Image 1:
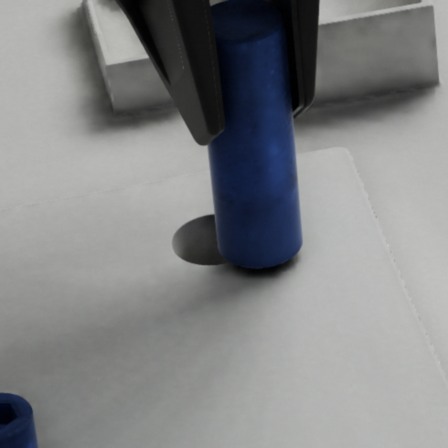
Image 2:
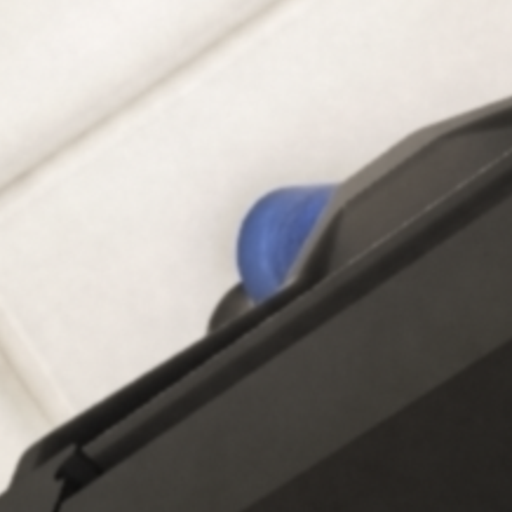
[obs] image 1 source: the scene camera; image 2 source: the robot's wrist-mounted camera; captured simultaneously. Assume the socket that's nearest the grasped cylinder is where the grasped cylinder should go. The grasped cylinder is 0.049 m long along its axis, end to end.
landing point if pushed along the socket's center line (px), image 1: [261, 253]
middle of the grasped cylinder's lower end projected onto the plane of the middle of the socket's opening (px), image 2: [286, 253]
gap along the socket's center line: 1.8 mm
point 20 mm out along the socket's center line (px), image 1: [202, 150]
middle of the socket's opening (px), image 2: [270, 343]
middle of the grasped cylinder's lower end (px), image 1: [260, 245]
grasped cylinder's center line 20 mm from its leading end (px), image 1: [252, 156]

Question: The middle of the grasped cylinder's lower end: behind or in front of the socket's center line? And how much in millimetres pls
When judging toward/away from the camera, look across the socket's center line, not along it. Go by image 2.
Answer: 0.8 mm behind
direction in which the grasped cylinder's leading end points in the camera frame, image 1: [0.08, 0.80, 0.60]
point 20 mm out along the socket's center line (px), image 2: [350, 356]
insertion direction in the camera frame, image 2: [-0.43, -0.02, 0.90]
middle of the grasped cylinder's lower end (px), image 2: [292, 254]
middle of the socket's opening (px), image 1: [214, 238]
